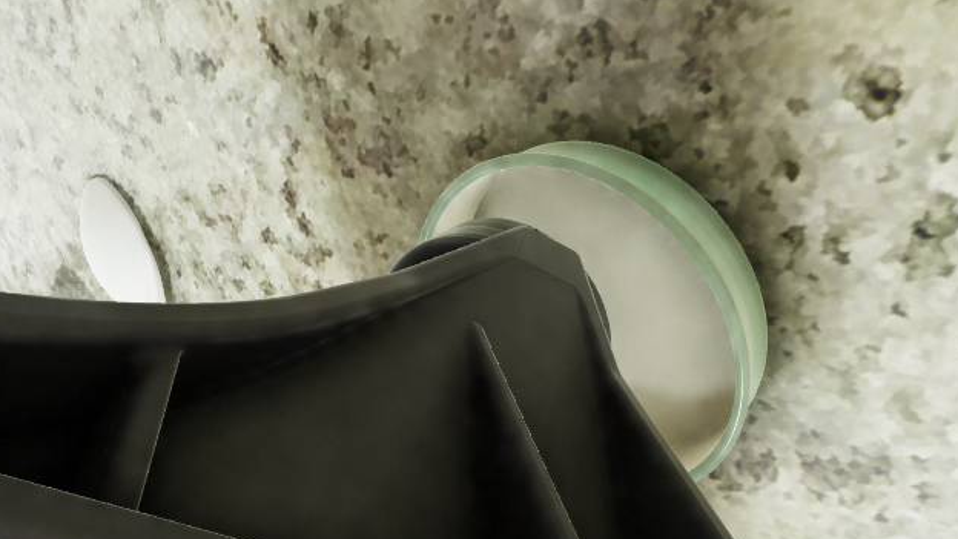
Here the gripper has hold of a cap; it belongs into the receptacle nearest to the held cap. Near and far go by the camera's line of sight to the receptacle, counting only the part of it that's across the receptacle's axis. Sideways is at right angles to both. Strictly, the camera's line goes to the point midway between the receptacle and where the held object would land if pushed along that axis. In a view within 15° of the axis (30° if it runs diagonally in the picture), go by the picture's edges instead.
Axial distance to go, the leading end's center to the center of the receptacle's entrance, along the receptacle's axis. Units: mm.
12.5 mm

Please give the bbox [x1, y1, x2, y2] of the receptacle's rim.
[422, 168, 734, 490]

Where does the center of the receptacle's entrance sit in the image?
(560, 339)

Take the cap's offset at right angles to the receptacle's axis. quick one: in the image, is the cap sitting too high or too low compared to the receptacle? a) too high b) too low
a

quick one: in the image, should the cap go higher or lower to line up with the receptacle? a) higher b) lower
b

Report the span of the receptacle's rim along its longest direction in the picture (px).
366

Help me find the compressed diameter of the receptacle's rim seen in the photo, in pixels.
261

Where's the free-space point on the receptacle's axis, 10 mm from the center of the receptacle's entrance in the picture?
(531, 364)

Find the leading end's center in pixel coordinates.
(508, 324)

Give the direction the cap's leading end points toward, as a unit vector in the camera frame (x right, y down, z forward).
[0.51, -0.34, 0.79]

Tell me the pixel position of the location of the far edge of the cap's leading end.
(446, 378)

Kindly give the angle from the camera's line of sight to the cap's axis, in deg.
38

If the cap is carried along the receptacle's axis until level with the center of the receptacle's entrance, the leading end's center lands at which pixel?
(545, 294)

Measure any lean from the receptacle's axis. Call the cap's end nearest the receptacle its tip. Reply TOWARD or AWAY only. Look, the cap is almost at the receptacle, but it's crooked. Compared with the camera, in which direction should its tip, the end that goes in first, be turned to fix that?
TOWARD

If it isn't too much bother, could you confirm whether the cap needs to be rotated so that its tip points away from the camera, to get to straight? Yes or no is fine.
No
